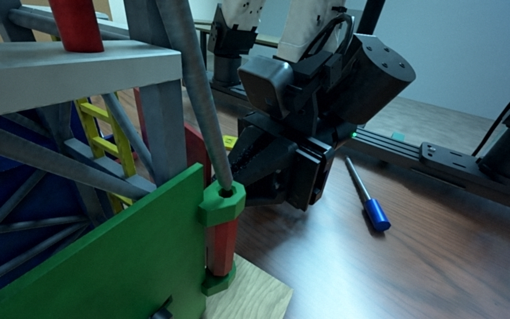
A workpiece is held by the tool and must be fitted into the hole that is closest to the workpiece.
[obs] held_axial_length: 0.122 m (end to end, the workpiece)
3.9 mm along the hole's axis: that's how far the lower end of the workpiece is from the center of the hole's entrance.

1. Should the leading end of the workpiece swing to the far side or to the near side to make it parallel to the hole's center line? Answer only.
Near side
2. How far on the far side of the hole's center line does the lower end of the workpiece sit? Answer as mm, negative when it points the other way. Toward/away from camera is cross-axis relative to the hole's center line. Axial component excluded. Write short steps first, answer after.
Leading end at [227, 188], hole at [225, 190]
Gap along the axis ≈ 3.9 mm
Pushed straight in, it lands at [227, 195]
Its miss has a component of 4.8 px to the near side
Scale that way ≈ 1.59 px/mm
Offset = 4.8 / 1.59 = 3.0 mm
Final answer: -3.0
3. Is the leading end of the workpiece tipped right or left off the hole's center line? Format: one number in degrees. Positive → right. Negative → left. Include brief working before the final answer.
Leading end at [227, 188]
50 mm back along its center line: [194, 75]
If it were straight, that would be at [236, 59]
The difference has a component of 37.9 px left
At about 3.79 px/mm, that's 37.9 / 3.79 = 10.0 mm
Its tail end leans asin(10.0 / 50) = 12° that way, so its leading end points right
Final answer: +12
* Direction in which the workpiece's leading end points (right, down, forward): [0.07, 0.66, 0.75]
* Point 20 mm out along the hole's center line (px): [228, 152]
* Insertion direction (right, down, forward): [-0.12, 0.83, 0.55]
